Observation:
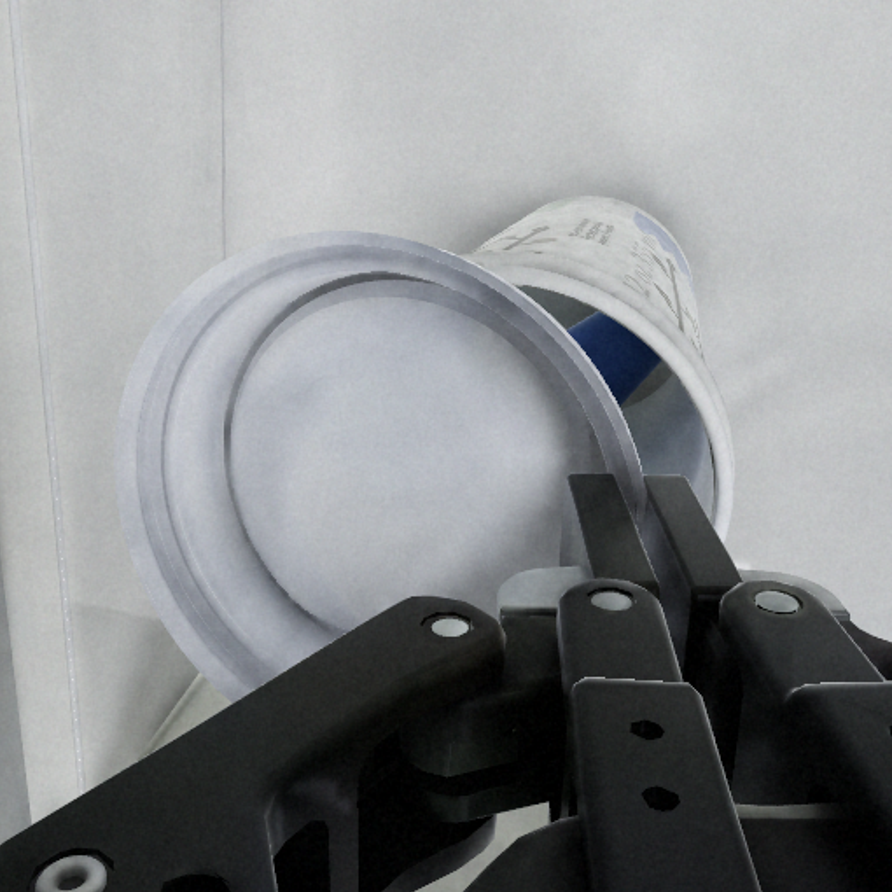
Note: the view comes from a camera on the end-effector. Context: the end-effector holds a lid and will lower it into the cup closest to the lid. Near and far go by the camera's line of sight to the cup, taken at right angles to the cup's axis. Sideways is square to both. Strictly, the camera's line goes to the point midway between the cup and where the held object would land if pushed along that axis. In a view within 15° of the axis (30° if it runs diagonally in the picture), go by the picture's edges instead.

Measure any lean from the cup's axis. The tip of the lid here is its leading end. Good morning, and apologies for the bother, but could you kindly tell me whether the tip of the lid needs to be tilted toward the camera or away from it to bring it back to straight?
Toward

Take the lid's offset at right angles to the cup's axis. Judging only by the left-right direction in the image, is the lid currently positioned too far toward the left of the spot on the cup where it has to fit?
Yes

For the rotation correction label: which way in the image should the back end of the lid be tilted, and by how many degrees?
Right, 7°

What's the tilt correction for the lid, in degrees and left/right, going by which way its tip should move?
7° left

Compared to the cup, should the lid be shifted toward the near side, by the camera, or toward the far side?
Toward the far side, 10.4 mm.

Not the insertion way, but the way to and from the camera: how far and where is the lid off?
10.4 mm too close to the camera

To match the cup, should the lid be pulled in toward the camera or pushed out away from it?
Pushed out
